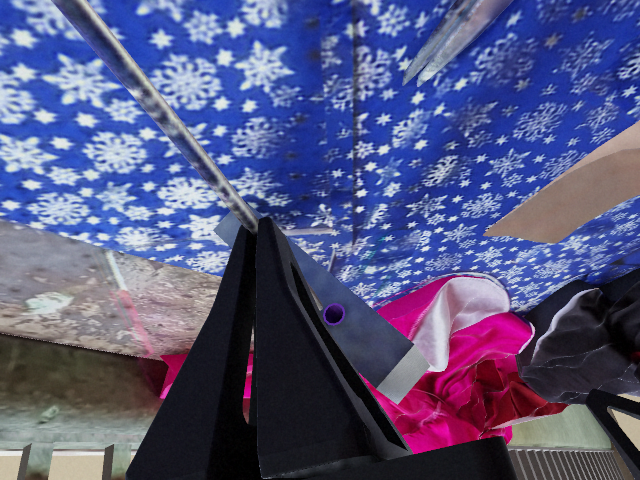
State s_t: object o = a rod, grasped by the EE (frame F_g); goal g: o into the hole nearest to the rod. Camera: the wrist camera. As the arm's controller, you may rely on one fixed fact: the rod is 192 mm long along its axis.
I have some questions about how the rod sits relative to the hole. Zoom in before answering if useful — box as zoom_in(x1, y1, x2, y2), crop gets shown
zoom_in(280, 270, 380, 370)
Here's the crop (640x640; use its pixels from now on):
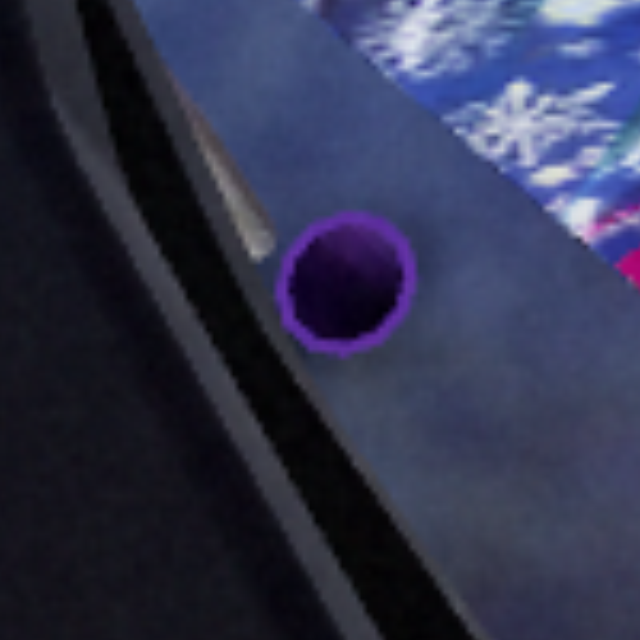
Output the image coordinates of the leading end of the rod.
(261, 243)
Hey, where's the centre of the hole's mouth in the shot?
(345, 282)
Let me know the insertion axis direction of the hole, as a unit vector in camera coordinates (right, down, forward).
[0.36, 0.45, 0.82]
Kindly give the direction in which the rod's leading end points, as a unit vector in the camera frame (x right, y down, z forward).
[0.31, 0.49, 0.81]
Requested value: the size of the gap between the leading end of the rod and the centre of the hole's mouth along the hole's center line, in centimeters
0.83
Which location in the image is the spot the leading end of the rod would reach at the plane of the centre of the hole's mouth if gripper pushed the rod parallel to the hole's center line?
(305, 284)
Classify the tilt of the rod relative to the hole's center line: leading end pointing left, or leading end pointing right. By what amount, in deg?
Unclear from this view: somewhere between 9° left and 39° right. I'd look again from closer, or from another side.
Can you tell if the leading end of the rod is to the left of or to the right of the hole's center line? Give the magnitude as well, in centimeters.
0.28 cm left
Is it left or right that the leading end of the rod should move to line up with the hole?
right
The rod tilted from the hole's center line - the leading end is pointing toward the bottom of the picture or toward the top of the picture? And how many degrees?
Can't tell exactly from this view: somewhere between 40° up and 8° down. I'd look again from closer, or from another side.
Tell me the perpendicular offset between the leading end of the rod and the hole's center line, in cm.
0.28
